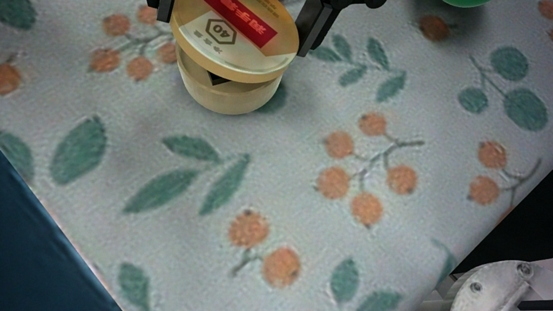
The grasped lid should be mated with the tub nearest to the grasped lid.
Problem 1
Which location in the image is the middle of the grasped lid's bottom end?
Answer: x=234, y=32
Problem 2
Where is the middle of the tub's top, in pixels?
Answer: x=232, y=46
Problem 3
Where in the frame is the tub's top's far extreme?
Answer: x=233, y=1
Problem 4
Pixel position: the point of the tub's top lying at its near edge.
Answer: x=231, y=96
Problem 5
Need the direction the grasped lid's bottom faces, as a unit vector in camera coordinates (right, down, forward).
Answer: [-0.39, 0.48, 0.79]
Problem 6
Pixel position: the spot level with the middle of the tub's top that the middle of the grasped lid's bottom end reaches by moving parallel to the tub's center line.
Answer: x=233, y=46
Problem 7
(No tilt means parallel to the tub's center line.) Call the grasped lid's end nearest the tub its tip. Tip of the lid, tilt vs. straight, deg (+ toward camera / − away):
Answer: 9°
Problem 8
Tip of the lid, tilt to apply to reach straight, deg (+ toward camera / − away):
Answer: -9°
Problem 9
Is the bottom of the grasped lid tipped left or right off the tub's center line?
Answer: Left
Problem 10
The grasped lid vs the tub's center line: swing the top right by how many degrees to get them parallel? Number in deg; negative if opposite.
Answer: -17
